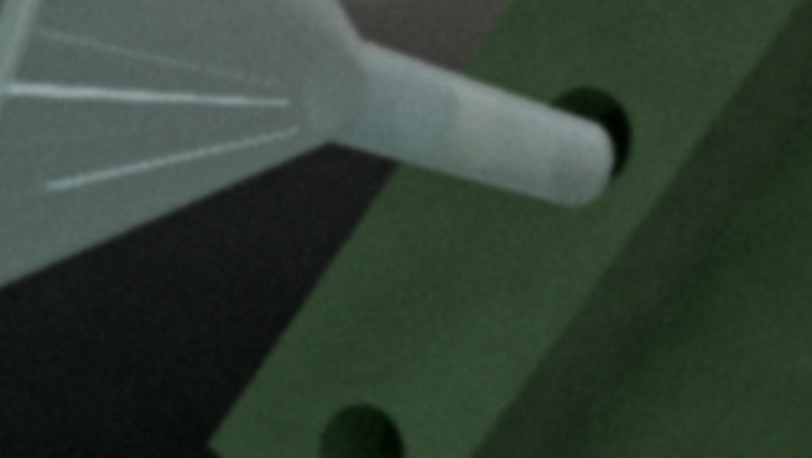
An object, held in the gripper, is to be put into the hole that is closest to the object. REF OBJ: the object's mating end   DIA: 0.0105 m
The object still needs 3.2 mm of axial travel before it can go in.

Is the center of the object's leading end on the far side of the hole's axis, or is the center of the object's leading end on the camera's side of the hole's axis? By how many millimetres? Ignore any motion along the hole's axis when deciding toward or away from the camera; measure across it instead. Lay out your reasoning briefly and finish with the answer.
Leading end at (578, 163), hole at (583, 138)
Gap along the axis ≈ 3.2 mm
Pushed straight in, it lands at (590, 166)
Its miss has a component of 11.5 px towards the camera
Scale that way ≈ 7.58 px/mm
Offset = 11.5 / 7.58 = 1.5 mm
Answer: Camera's side, 1.5 mm

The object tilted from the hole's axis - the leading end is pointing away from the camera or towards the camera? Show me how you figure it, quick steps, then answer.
Leading end at (578, 163)
50 mm back along its center line: (263, 64)
If it were straight, that would be at (350, 125)
The difference has a component of 106.6 px away from the camera
At about 8.48 px/mm, that's 106.6 / 8.48 = 12.6 mm
Its rear end leans asin(12.6 / 50) = 15° that way, so its leading end points towards the camera
Answer: Towards

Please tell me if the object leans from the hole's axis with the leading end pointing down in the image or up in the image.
Down

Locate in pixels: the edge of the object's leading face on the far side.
(546, 158)

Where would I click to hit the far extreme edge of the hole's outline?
(538, 130)

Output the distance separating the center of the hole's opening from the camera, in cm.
25.6 cm

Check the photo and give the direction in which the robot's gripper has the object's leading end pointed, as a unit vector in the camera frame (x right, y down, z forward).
[0.66, 0.19, 0.73]

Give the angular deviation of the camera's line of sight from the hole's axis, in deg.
27 degrees
